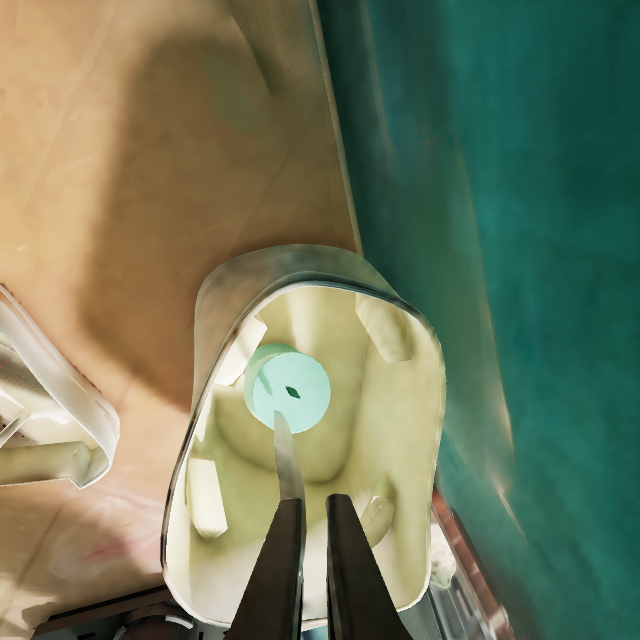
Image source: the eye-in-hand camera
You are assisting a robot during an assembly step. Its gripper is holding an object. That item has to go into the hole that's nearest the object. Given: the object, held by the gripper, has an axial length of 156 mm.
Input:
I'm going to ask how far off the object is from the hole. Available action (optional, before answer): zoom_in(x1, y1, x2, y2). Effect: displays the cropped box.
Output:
zoom_in(230, 360, 330, 460)
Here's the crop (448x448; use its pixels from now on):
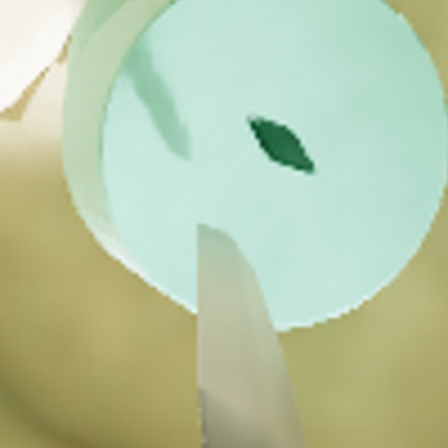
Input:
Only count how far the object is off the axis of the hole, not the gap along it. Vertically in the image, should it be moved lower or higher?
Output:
Higher
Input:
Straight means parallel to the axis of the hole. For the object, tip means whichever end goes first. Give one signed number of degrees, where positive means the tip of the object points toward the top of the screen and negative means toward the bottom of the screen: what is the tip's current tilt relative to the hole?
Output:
3
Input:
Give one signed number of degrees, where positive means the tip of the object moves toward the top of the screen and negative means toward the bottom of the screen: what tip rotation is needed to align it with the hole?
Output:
-3
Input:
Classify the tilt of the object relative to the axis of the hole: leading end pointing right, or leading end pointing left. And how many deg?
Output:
12° right
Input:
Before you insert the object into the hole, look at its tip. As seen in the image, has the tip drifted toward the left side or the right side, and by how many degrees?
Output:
The right side, 12 degrees
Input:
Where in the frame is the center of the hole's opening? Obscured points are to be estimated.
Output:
(280, 144)
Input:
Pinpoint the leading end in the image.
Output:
(224, 240)
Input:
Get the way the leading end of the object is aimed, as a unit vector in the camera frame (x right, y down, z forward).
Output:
[-0.12, 0.06, 0.99]
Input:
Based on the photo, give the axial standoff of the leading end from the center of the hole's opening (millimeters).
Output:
6.3
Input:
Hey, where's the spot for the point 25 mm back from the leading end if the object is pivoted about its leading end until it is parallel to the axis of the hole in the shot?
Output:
(275, 265)
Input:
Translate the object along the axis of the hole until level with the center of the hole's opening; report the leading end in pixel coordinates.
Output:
(212, 234)
